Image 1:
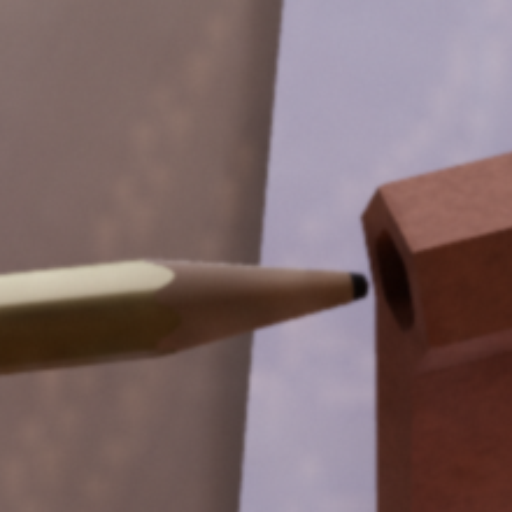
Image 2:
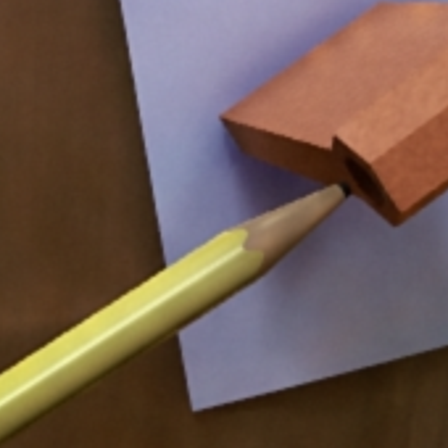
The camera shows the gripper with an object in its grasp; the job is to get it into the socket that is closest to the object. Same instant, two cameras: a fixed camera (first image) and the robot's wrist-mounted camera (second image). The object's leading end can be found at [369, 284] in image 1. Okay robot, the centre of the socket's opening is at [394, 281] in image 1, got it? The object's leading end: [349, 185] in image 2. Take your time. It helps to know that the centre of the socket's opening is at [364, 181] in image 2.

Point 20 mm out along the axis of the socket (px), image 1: [143, 345]
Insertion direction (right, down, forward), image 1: [0.96, -0.23, 0.19]
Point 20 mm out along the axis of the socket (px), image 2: [238, 272]
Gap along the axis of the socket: 0.0018 m
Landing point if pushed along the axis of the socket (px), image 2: [361, 177]
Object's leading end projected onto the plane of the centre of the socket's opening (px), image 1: [392, 279]

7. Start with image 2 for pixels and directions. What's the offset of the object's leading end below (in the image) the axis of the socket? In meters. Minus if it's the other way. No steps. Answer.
-0.0006

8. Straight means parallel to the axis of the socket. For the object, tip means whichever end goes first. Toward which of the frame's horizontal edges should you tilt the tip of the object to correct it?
Toward the top edge

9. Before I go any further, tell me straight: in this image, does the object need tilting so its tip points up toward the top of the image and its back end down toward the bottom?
Yes

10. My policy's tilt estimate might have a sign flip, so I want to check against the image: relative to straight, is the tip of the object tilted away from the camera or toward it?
The tip is tilted away from the camera.

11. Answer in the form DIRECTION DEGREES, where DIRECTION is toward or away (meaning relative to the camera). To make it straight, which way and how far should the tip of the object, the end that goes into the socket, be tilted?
toward 7
